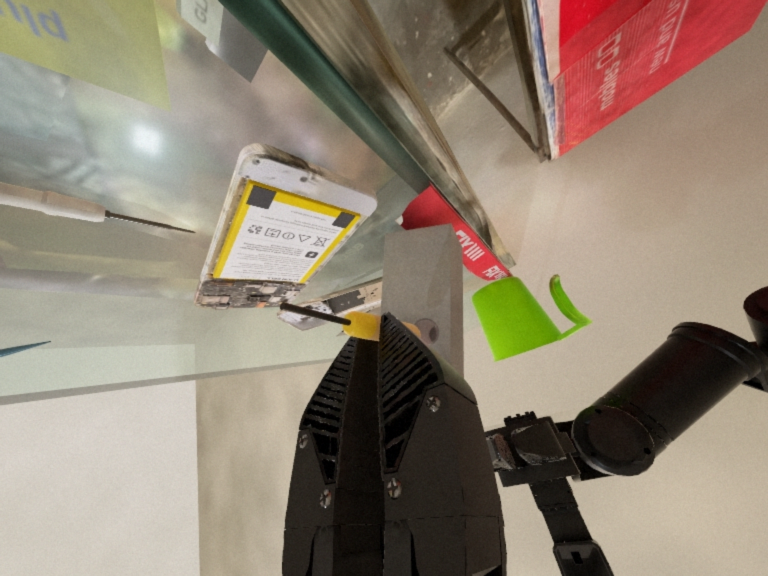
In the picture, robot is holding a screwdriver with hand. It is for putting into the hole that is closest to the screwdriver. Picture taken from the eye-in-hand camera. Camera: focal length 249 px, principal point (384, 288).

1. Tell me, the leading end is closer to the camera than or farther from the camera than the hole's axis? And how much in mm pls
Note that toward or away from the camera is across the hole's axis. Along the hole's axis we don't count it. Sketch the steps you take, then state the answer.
Leading end at (413, 335), hole at (425, 332)
Gap along the axis ≈ 12.2 mm
Pushed straight in, it lands at (419, 336)
Its miss has a component of 4.9 px farther from the camera
Scale that way ≈ 1.43 px/mm
Offset = 4.9 / 1.43 = 3.4 mm
So: Farther, 3.4 mm
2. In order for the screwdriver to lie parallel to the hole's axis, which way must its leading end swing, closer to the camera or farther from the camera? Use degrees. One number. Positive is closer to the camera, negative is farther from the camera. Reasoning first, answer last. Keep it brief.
If it were straight, the screwdriver would be seen about 20° from end-on
It's seen about 27° from end-on
Its back end leans 27 - 20 = 7° farther from the camera, so its leading end points closer to the camera
So: -7
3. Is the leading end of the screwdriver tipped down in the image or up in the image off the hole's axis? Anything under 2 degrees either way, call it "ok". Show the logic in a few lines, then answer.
Leading end at (413, 335)
50 mm back along its center line: (365, 326)
If it were straight, that would be at (377, 329)
The difference has a component of 1.4 px up in the image
At about 2.16 px/mm, that's 1.4 / 2.16 = 0.6 mm
Its back end leans asin(0.6 / 50) = 1° that way, so its leading end points down in the image
So: ok
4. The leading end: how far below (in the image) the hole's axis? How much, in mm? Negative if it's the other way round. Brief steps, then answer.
Leading end at (413, 335), hole at (425, 332)
Gap along the axis ≈ 12.2 mm
Pushed straight in, it lands at (419, 336)
Its miss has a component of 4.9 px down in the image
Scale that way ≈ 1.49 px/mm
Offset = 4.9 / 1.49 = 3.3 mm
So: 3.3
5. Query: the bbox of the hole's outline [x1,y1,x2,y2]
[413, 319, 437, 344]
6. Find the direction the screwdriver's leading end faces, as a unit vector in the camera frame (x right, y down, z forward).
[0.55, 0.24, 0.80]
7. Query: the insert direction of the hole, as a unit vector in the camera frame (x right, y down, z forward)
[0.44, 0.22, 0.87]
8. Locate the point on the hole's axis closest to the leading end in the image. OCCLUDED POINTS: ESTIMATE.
(419, 330)
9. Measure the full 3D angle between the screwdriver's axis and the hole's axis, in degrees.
8 degrees
